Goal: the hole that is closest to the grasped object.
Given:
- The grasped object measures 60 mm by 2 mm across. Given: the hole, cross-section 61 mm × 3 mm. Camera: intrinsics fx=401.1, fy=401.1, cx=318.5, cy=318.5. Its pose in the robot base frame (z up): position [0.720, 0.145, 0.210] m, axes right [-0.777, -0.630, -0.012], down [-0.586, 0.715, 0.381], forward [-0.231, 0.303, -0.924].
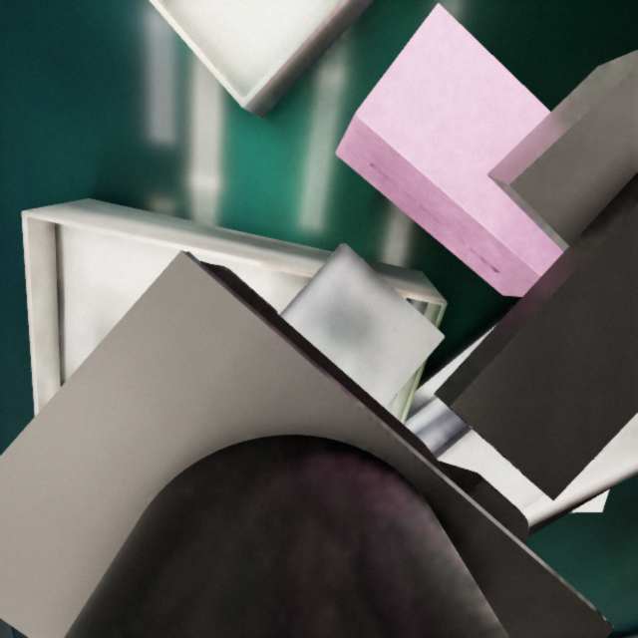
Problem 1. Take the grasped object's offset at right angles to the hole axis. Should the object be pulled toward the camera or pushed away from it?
pulled
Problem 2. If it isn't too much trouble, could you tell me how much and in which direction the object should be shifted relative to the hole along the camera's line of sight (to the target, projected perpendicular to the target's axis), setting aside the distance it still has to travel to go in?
28 mm toward the camera
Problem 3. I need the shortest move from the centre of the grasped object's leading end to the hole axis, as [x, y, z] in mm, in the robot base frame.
[12.4, -7.5, 23.8]
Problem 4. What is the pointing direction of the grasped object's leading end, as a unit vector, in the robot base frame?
[-0.08, -0.94, -0.33]
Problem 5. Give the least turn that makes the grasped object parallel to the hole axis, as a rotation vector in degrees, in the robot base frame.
[-2, -1, 4]
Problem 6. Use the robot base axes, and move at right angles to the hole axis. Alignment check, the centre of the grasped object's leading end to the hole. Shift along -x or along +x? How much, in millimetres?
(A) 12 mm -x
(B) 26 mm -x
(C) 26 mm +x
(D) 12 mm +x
D
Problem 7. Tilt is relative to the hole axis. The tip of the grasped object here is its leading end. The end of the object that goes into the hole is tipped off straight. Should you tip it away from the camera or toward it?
toward
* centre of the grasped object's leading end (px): [395, 290]
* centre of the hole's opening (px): [436, 220]
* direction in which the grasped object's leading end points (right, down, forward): [0.66, -0.75, 0.04]
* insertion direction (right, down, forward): [0.60, -0.80, -0.01]
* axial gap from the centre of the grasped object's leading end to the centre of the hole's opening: 24 mm
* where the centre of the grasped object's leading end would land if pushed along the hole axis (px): [429, 244]
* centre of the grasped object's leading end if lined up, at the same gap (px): [395, 274]
